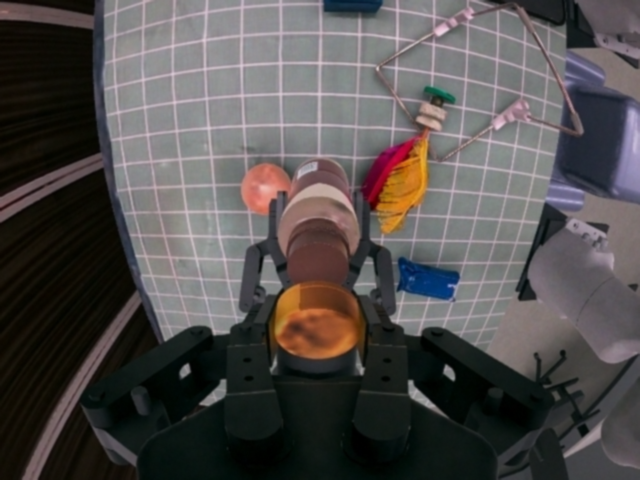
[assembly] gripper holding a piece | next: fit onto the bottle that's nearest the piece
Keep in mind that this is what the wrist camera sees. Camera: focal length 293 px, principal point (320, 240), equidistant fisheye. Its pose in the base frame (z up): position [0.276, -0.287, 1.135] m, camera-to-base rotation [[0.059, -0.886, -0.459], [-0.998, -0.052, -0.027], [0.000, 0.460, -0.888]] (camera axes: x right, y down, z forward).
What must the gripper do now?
Tilt the piece's tail end 7° towards the camera, pivoting on its leading end. Move the piece 5.7 mm towards the camera. Then push it straight on.
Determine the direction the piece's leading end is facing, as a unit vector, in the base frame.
[0.12, 0.02, -0.99]
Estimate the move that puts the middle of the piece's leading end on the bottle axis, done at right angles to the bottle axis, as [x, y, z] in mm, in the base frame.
[5.7, 0.4, 0.0]
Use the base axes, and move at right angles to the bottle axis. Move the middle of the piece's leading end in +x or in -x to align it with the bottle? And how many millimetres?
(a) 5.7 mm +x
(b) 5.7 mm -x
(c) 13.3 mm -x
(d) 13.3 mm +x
a
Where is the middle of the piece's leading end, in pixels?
(317, 310)
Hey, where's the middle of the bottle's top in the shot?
(317, 269)
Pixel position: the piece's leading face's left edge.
(276, 309)
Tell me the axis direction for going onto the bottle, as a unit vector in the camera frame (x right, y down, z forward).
[0.00, -0.46, 0.89]
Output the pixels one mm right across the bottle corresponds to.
1.8
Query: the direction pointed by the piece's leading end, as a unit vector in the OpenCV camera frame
[-0.01, -0.56, 0.83]
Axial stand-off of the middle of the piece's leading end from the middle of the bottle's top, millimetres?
27.7 mm
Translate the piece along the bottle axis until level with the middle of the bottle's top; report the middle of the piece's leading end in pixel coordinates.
(317, 278)
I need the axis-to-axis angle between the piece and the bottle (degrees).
7°
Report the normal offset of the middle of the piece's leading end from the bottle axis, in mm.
5.7 mm
